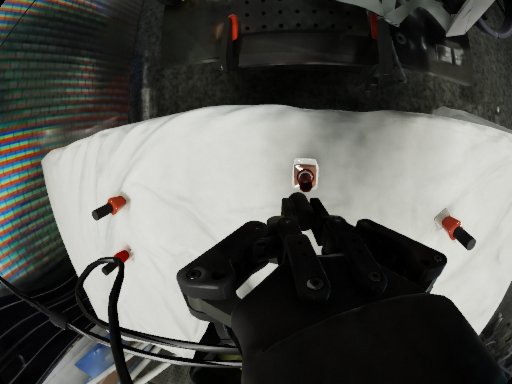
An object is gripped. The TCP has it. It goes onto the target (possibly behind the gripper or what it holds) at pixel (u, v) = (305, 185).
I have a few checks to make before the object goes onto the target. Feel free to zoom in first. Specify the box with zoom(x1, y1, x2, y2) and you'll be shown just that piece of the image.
zoom(250, 150, 350, 250)
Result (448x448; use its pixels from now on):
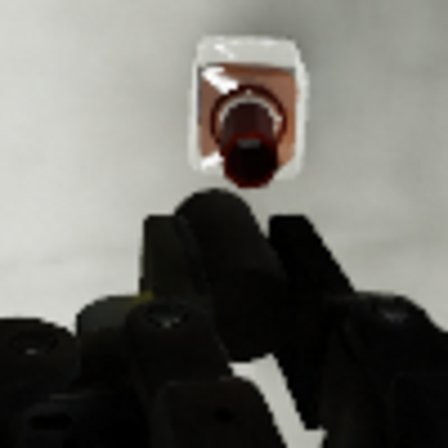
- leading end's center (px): (211, 229)
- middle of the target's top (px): (250, 160)
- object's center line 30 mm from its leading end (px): (241, 304)
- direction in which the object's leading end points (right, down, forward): [0.01, -0.36, 0.93]
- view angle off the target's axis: 16 degrees

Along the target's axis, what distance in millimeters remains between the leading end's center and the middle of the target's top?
Can't tell exactly at this size: roughly 8 to 29 mm. A closer look would help.
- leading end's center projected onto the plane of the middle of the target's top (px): (213, 197)
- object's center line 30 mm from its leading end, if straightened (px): (206, 294)

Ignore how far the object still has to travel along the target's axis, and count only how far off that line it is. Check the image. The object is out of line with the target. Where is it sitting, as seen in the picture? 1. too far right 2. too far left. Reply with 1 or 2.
2

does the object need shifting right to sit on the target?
yes

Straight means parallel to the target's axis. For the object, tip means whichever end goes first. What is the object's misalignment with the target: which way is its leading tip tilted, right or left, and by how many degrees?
Left, 11 degrees

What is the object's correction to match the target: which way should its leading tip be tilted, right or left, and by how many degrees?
Right, 11 degrees

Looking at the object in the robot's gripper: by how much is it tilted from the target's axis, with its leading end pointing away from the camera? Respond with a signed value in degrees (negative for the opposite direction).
-4

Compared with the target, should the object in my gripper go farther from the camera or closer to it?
It should go closer to the camera.
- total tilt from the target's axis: 12 degrees
